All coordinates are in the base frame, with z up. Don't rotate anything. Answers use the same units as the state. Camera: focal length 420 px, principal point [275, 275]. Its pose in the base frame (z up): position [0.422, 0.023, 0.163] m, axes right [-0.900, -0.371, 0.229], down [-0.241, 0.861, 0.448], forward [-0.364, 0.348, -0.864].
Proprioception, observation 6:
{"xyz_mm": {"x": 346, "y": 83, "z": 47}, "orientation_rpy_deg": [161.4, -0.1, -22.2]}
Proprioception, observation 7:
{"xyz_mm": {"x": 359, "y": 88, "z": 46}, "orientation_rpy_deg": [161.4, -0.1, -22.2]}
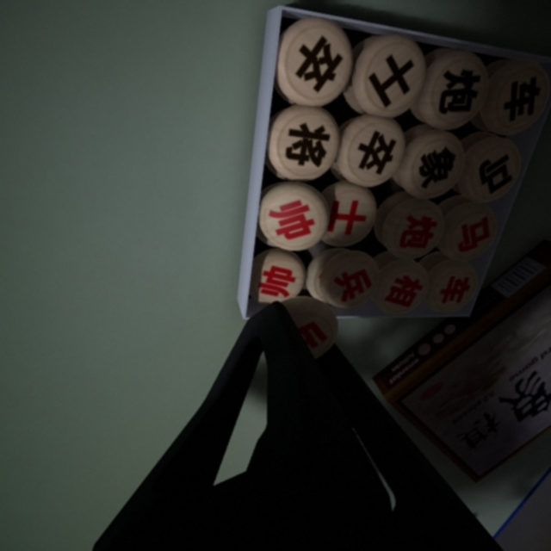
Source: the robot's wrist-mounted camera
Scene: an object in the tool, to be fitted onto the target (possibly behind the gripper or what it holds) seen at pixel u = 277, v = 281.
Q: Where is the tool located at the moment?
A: {"x": 359, "y": 88, "z": 46}

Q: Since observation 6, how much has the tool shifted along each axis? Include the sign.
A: {"x": 13, "y": 5, "z": -1}

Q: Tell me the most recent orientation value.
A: [161.4, -0.1, -22.2]

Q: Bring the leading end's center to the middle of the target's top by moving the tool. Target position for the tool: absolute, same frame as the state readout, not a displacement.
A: {"x": 357, "y": 90, "z": 11}
